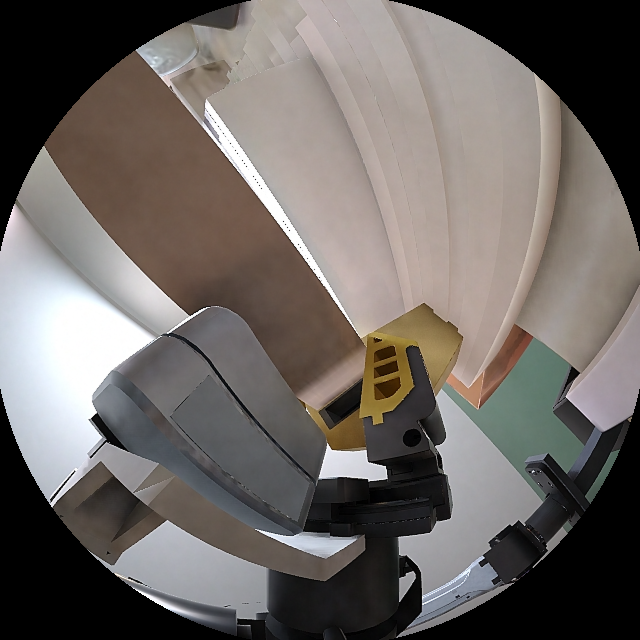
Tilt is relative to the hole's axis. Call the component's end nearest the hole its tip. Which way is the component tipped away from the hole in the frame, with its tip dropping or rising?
dropping

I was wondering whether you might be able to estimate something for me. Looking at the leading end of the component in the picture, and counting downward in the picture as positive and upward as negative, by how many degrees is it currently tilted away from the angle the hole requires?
+9°

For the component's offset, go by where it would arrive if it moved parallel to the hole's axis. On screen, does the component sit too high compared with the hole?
Yes

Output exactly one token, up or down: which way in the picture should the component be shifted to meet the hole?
down

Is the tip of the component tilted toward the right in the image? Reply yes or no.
yes

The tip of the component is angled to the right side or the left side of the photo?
It is angled to the right side.

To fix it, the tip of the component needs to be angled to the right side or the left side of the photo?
It needs to be angled to the left side.

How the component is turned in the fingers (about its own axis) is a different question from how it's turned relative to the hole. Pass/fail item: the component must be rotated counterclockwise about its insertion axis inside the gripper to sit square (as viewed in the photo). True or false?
False

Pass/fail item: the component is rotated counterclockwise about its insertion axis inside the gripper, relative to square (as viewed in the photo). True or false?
True

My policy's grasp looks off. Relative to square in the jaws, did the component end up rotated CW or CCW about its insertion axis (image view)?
CCW

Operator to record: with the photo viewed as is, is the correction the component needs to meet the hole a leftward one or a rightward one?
Rightward

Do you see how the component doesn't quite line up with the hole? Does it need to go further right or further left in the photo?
It needs to go further right.

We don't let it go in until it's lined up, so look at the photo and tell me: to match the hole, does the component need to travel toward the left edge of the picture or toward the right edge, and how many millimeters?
Toward the right edge, 4 mm

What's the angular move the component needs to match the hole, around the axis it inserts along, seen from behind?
2 degrees counterclockwise

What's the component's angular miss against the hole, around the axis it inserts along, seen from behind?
2 degrees clockwise

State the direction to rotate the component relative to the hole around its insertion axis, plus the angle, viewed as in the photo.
counterclockwise, 2°
